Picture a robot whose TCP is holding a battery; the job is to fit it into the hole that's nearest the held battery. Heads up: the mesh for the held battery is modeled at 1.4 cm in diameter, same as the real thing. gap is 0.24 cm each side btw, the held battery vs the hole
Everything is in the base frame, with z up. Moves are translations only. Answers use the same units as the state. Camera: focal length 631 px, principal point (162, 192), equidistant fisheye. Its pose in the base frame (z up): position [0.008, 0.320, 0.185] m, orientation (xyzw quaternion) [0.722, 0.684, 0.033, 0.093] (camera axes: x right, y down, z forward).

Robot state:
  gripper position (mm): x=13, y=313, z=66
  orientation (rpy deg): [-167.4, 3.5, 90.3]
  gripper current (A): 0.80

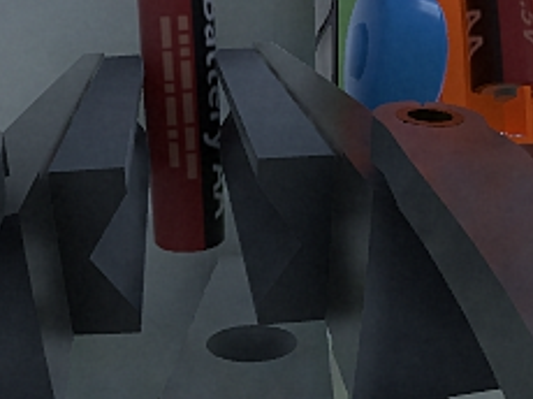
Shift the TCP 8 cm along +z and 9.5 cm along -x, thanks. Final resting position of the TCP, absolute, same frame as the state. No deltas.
x=-82, y=313, z=146
